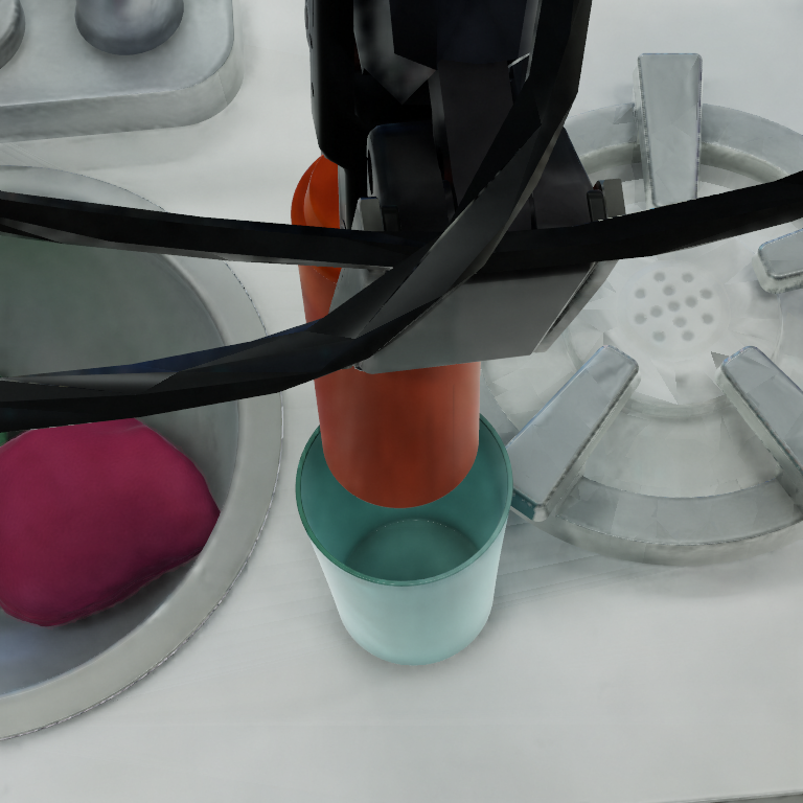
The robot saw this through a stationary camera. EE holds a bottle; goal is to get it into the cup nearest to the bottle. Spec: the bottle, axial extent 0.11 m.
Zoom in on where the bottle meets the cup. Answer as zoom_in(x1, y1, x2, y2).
zoom_in(70, 220, 550, 700)
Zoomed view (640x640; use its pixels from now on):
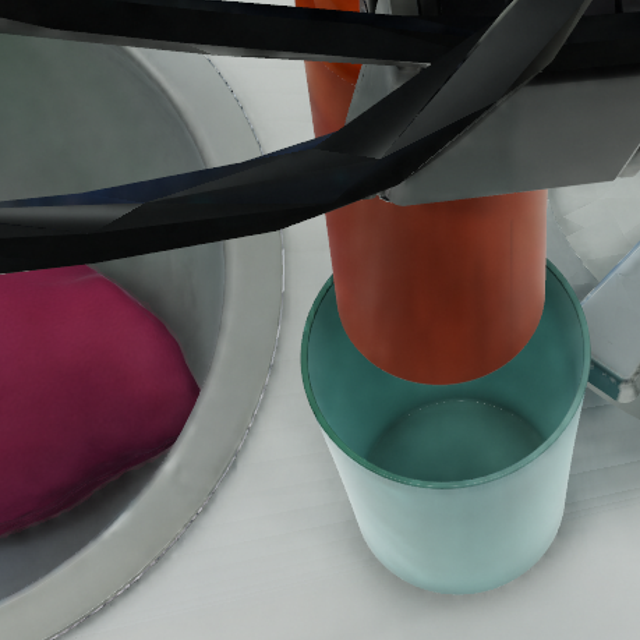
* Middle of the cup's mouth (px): [445, 351]
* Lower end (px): [440, 296]
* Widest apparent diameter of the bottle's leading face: 207 px
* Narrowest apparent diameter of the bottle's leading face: 179 px
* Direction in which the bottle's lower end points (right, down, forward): [0.03, 0.51, 0.86]
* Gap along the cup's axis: 4 mm
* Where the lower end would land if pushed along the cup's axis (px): [441, 307]
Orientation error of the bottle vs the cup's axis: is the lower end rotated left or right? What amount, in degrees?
1.2 degrees left
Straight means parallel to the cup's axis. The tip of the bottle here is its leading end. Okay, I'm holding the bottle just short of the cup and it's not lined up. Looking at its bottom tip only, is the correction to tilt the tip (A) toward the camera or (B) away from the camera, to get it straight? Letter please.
B
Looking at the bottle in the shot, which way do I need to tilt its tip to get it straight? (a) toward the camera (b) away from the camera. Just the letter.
b
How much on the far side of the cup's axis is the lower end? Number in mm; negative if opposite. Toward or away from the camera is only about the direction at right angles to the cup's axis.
8
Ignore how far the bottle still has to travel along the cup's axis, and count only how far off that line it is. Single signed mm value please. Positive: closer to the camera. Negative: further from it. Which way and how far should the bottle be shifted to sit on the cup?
8
